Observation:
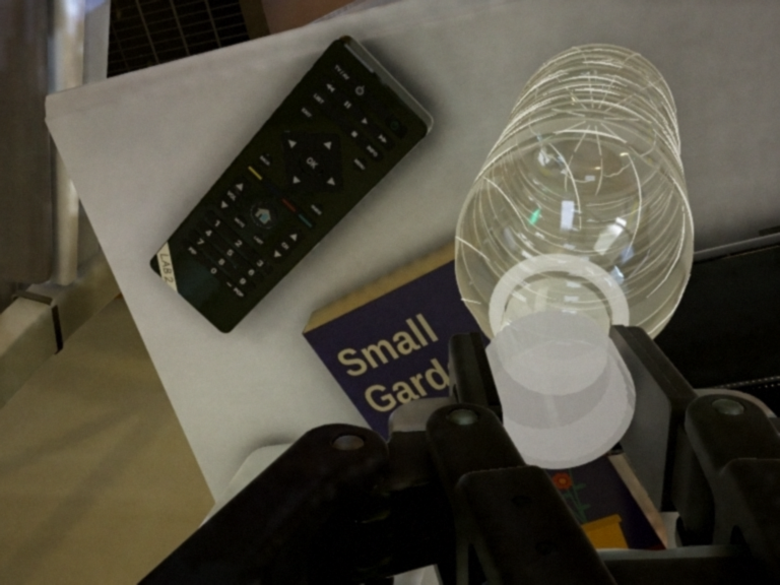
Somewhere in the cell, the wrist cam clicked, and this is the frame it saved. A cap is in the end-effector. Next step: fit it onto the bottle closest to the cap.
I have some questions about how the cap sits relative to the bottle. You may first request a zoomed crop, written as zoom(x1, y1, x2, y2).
zoom(430, 230, 650, 450)
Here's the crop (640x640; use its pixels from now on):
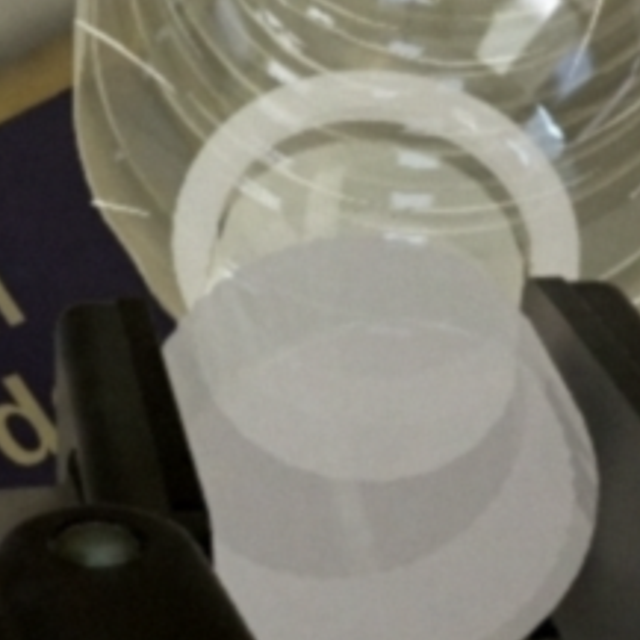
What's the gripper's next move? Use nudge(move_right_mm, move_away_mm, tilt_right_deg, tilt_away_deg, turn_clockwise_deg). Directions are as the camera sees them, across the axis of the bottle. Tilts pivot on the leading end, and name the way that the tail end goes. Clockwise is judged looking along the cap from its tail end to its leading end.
nudge(-0.3, 0.5, -15, 8, 0)
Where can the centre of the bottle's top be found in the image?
(354, 349)
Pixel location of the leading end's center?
(344, 422)
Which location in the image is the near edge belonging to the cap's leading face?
(371, 232)
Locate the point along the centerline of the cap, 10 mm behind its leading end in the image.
(372, 491)
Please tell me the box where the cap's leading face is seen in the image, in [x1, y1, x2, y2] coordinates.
[139, 232, 551, 600]
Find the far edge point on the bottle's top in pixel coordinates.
(330, 479)
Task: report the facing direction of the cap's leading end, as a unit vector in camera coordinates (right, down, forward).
[0.00, -0.37, 0.93]
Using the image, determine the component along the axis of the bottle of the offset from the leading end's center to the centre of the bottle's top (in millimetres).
11 mm
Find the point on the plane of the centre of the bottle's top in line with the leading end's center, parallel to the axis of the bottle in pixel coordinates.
(358, 344)
